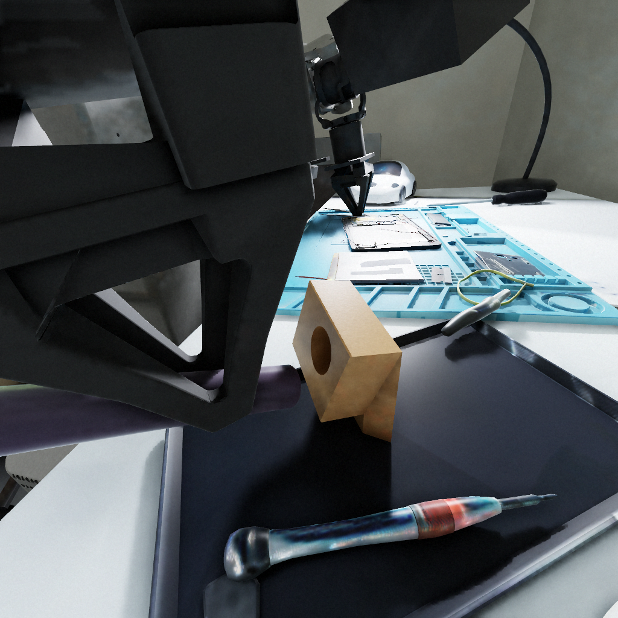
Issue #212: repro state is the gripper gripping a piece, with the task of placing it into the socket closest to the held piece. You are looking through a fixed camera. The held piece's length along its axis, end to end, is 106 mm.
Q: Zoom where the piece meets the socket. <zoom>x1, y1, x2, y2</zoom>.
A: <zoom>190, 310, 380, 500</zoom>
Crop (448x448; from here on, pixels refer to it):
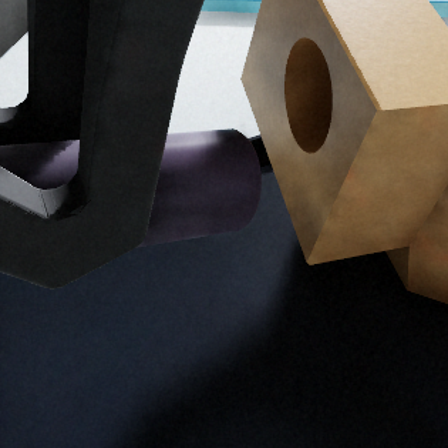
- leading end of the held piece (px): (238, 179)
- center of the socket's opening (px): (307, 96)
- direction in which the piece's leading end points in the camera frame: [0.85, 0.04, 0.53]
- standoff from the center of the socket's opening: 13 mm
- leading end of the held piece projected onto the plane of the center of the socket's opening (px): (305, 171)
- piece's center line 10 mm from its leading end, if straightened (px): (182, 187)
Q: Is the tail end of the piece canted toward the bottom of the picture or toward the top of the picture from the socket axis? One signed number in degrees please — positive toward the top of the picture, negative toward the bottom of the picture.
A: 0.8
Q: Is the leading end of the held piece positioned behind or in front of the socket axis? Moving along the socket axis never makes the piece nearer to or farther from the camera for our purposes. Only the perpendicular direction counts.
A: behind
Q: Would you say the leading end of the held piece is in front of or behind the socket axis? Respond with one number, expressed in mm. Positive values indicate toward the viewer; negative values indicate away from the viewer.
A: -4
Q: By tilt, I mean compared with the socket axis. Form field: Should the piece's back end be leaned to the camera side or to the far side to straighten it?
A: The back end should be leaned 10.1° to the far side.
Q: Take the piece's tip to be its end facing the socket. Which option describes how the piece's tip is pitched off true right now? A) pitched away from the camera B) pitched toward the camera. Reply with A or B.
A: A
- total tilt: 10.1°
